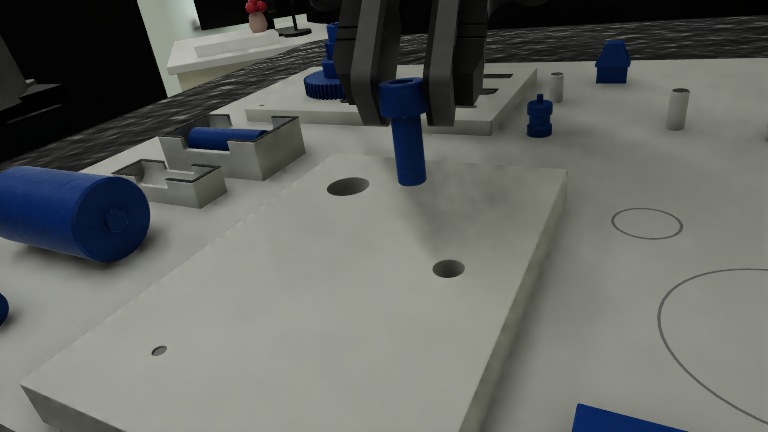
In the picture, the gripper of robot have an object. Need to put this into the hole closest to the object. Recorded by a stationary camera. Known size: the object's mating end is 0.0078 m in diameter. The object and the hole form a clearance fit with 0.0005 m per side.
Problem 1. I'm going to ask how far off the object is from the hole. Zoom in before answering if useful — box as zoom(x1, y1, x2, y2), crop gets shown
zoom(240, 0, 560, 320)
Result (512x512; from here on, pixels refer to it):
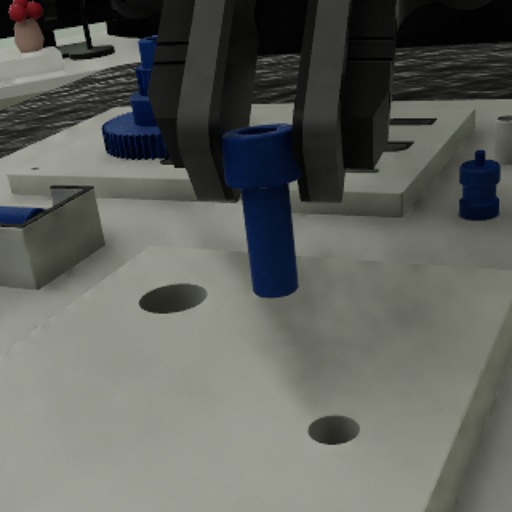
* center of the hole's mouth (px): (333, 428)
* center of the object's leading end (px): (276, 291)
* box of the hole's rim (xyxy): [308, 415, 359, 443]
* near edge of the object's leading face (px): (276, 298)
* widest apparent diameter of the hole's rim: 50 px
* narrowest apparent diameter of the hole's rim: 28 px
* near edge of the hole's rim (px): (335, 443)
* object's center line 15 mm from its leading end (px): (266, 204)
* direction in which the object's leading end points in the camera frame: [0.12, 0.92, 0.38]
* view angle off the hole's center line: 55.8°
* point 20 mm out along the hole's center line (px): (326, 328)
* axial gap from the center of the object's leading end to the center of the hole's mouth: 24.8 mm
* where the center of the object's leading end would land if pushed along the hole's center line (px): (288, 413)
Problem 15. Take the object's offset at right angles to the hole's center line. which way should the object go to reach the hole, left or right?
right
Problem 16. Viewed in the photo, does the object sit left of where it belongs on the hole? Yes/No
Yes
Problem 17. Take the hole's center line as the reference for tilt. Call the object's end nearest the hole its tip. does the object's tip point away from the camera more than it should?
no
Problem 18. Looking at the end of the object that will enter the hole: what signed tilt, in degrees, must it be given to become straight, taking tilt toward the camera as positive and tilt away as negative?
-5.3°
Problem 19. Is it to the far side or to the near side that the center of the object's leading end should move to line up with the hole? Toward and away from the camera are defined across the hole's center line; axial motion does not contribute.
near side
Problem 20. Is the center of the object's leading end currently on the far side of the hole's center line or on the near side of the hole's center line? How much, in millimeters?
6.0 mm to the far side
